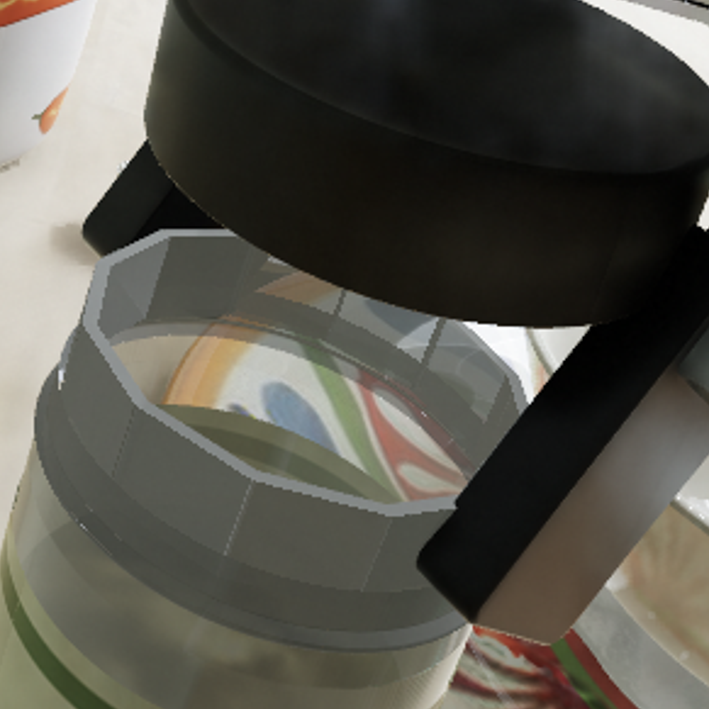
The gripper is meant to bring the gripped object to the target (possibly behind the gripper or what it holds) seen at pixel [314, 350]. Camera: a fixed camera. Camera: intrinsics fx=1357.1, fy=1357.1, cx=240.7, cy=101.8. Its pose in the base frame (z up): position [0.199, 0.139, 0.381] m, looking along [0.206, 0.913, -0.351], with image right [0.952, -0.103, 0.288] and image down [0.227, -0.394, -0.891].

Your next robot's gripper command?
Swing the gripped object's back end 3° right and 4° to the far side, pivoting on its lower end. Move the gripped object 2 mm left and 6 mm to the near side. Then push it straight on.
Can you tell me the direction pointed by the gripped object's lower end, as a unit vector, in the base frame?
[0.08, 0.05, -1.00]
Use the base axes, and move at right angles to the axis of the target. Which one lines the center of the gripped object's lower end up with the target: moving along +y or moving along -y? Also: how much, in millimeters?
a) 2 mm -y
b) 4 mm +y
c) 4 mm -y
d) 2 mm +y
c
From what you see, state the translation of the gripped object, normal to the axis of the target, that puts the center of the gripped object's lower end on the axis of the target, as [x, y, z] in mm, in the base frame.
[-4.1, -4.4, 0.0]
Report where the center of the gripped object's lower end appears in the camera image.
(410, 167)
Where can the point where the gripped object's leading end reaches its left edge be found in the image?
(154, 84)
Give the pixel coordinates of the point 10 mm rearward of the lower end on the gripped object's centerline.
(441, 70)
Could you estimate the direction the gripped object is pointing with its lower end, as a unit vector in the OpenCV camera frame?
[-0.22, 0.88, 0.42]
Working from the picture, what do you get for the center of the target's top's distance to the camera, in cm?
12.9 cm
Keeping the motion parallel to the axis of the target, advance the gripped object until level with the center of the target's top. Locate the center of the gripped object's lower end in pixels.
(347, 333)
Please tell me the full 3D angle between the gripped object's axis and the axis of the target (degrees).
5°
